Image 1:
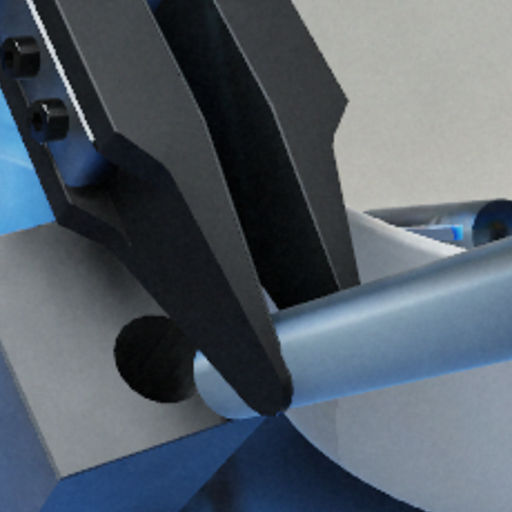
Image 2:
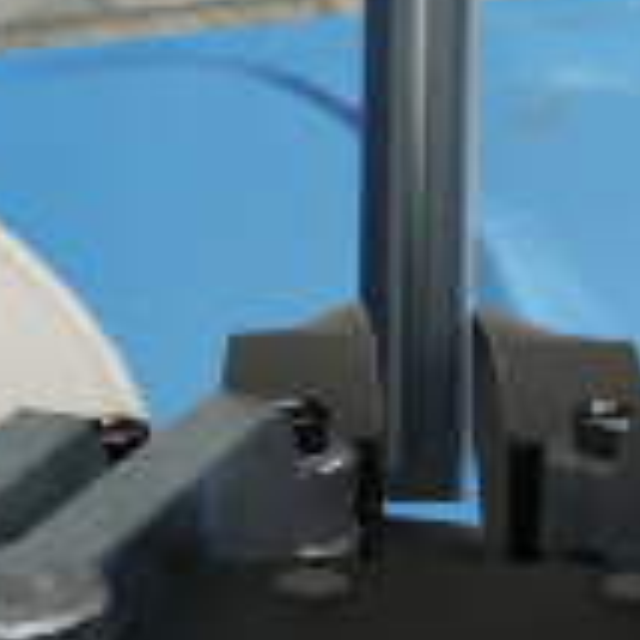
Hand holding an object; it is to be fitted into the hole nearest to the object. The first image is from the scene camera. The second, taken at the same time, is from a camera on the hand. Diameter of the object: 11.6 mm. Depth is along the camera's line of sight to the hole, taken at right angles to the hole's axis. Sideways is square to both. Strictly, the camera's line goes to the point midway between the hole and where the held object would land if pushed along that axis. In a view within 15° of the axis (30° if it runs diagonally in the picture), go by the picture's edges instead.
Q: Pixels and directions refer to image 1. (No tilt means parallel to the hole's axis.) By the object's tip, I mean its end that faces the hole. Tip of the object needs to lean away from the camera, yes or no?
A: No
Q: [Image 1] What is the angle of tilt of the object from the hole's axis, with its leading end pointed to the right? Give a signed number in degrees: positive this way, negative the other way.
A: -19
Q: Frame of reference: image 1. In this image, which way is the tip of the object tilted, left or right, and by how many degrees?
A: Left, 19 degrees
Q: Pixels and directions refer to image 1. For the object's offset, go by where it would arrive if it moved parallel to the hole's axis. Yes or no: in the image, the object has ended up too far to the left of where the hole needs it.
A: No
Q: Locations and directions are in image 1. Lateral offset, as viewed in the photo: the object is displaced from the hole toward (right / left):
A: Right
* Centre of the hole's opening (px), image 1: (161, 358)
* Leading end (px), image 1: (232, 374)
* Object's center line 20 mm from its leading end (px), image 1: (328, 348)
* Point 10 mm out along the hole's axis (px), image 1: (185, 323)
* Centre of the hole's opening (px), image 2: (478, 566)
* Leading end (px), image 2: (414, 499)
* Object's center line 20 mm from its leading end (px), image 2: (416, 295)
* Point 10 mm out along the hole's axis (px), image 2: (494, 468)
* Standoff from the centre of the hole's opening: 3.7 mm
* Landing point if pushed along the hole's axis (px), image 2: (408, 534)
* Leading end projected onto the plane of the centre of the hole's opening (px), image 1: (222, 385)
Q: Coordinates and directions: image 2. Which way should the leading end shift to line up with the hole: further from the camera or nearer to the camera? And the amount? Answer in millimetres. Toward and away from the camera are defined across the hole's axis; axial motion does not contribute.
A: Nearer, 5.1 mm
